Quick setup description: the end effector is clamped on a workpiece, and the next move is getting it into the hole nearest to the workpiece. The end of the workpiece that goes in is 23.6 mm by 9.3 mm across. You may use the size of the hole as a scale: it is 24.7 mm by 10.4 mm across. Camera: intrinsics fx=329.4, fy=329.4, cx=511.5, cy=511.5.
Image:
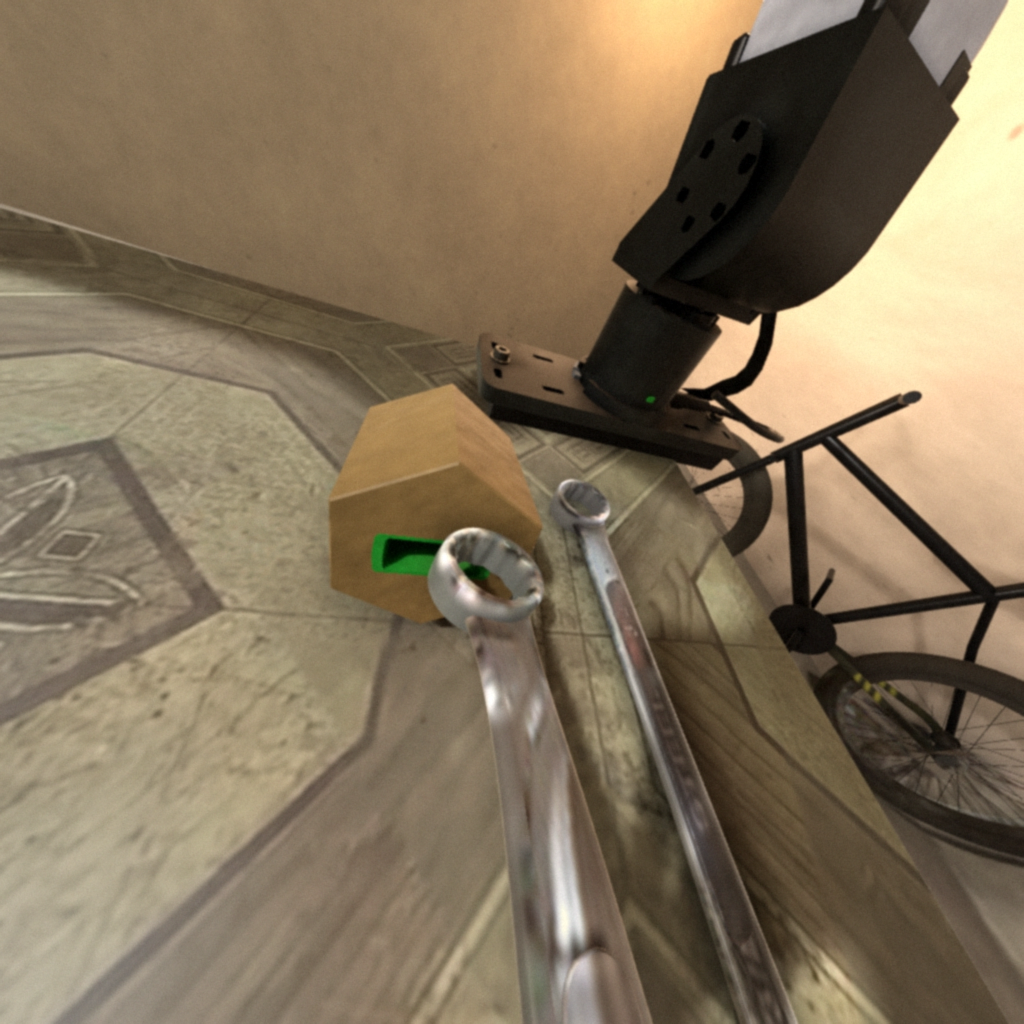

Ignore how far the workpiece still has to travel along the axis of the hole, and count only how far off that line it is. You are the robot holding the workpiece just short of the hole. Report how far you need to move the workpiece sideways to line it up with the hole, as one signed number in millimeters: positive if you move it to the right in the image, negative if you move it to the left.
-11 mm
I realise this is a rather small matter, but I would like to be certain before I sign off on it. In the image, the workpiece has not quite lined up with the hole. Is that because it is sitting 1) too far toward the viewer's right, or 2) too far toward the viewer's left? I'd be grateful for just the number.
1
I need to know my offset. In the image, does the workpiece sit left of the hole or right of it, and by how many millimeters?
Right of it, 11 mm
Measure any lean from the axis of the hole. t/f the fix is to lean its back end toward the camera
false
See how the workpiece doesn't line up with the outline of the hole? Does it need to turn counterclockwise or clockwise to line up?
counterclockwise
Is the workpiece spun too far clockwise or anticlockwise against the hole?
clockwise
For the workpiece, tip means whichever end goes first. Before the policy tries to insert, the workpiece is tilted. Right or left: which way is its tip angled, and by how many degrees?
Left, 2 degrees
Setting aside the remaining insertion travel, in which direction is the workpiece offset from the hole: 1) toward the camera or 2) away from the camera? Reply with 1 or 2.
1
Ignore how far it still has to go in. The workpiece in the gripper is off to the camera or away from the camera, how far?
To the camera, 5 mm.
